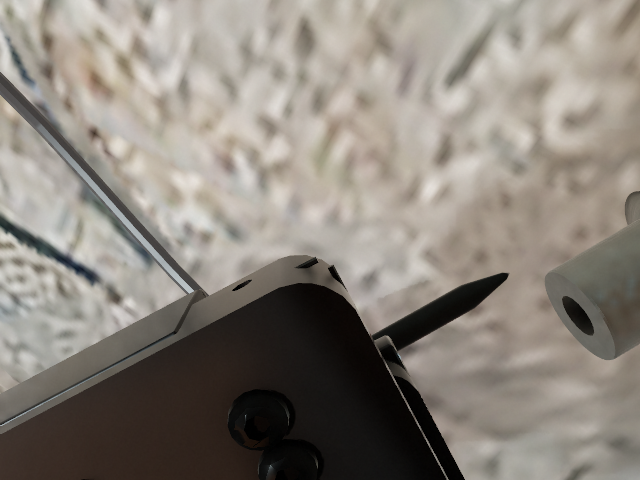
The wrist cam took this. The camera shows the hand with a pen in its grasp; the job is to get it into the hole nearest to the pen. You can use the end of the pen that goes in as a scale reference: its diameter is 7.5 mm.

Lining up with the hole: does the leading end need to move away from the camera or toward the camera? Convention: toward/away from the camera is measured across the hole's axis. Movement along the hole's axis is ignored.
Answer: toward
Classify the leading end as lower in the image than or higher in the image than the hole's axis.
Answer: higher
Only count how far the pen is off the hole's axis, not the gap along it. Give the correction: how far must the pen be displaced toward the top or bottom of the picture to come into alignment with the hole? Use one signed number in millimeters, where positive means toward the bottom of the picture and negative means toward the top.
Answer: +19 mm
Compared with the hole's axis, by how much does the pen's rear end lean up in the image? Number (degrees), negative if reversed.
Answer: 1
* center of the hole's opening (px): (577, 315)
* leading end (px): (510, 272)
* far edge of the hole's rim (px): (570, 318)
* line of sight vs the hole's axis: 70°
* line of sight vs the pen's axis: 73°
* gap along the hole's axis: 8 mm
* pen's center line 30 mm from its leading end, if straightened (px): (418, 325)
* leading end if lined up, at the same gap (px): (552, 330)
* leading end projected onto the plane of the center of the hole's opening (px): (534, 258)
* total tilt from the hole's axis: 1°
